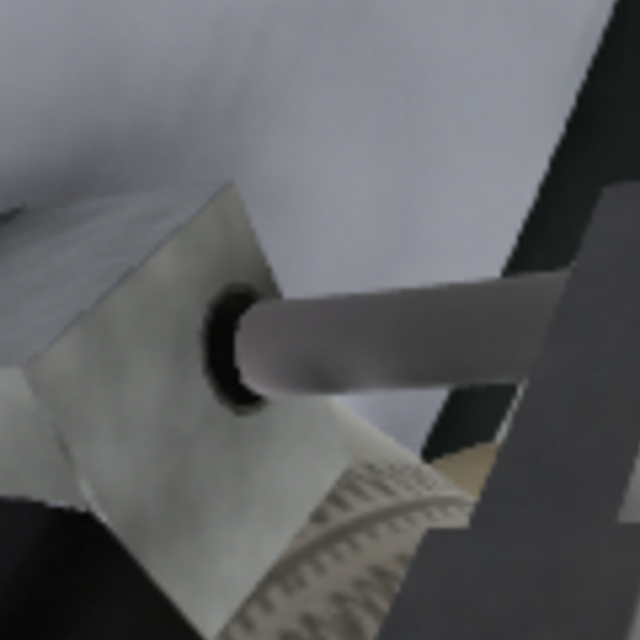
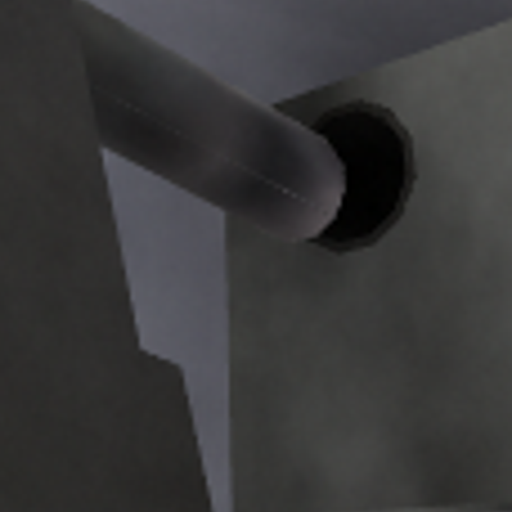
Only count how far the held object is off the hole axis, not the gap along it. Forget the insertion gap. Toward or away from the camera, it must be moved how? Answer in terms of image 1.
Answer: Away from the camera

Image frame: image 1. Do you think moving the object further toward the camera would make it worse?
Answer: Yes
